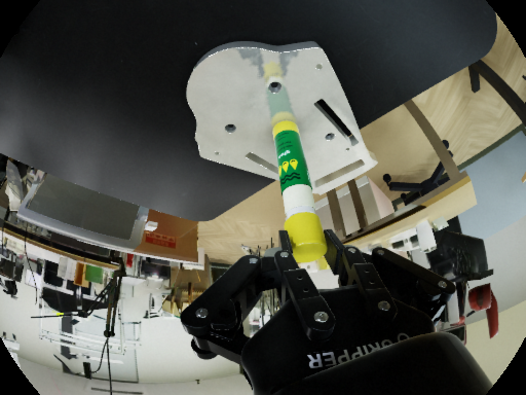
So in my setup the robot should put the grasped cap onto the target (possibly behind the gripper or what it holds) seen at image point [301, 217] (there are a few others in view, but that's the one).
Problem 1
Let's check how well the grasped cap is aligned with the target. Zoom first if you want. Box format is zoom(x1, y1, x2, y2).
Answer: zoom(250, 190, 360, 300)
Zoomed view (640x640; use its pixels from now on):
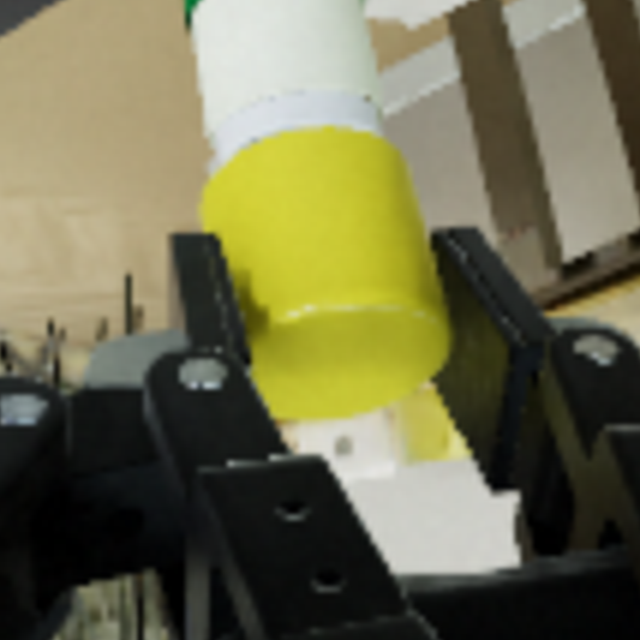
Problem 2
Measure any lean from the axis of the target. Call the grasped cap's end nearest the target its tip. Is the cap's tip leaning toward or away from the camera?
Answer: It's leaning away from the camera.
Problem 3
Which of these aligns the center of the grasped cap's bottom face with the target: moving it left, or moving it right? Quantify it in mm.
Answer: right, 0.2 mm
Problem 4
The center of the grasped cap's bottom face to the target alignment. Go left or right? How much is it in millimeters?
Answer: right, 0.2 mm
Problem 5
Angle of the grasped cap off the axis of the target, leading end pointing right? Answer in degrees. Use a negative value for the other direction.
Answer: -2.5
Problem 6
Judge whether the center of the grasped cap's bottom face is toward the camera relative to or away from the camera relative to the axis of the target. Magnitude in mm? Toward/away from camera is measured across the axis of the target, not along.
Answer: Unclear from this view: probably between 8.0 mm toward and 2.0 mm away. A closer look or another angle would help.
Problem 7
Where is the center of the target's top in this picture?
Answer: (301, 159)
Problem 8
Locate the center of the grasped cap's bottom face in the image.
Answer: (306, 197)
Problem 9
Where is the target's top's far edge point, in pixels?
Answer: (306, 187)
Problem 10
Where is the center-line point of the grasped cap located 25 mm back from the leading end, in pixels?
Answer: (335, 342)
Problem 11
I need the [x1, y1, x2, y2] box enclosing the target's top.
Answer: [220, 124, 382, 189]
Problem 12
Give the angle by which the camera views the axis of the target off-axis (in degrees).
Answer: 67.9°
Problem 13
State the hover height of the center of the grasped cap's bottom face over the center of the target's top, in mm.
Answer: 7.1 mm
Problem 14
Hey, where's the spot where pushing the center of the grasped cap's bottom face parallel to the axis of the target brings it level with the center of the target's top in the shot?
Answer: (299, 153)
